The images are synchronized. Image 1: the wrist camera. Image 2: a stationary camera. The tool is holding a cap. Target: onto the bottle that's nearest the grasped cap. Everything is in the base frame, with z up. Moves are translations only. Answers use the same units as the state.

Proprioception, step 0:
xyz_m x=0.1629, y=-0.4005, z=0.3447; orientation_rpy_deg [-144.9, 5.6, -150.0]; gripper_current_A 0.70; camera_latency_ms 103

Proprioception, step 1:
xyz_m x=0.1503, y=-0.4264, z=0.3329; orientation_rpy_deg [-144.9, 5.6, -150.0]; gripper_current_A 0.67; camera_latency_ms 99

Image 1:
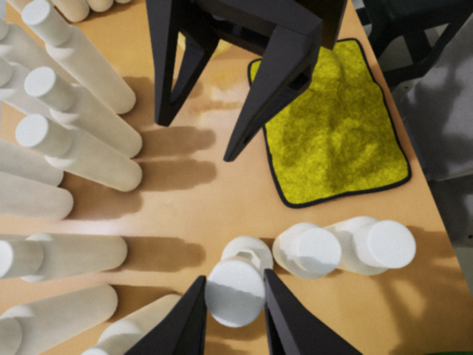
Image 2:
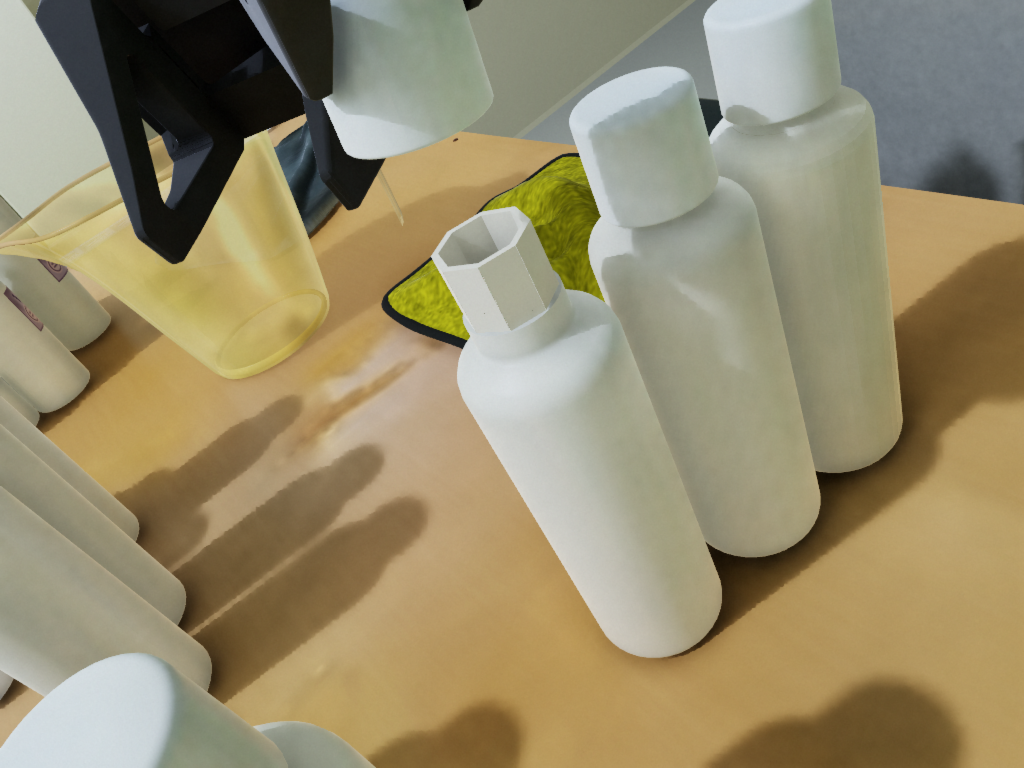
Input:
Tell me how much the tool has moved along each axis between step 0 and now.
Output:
x=-0.0126, y=-0.0259, z=-0.0118

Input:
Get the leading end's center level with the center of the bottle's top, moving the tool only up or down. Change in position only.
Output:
x=0.0000, y=0.0000, z=-0.0258

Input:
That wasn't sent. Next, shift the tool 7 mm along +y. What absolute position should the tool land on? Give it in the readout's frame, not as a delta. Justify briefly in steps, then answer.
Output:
Now at x=0.1503, y=-0.4264, z=0.3329
Move by x=0.0000, y=0.0070, z=0.0000
x: 0.1503 + 0.0000 = 0.1503
y: -0.4264 + 0.0070 = -0.4194
z: 0.3329 + 0.0000 = 0.3329
Answer: x=0.1503, y=-0.4194, z=0.3329
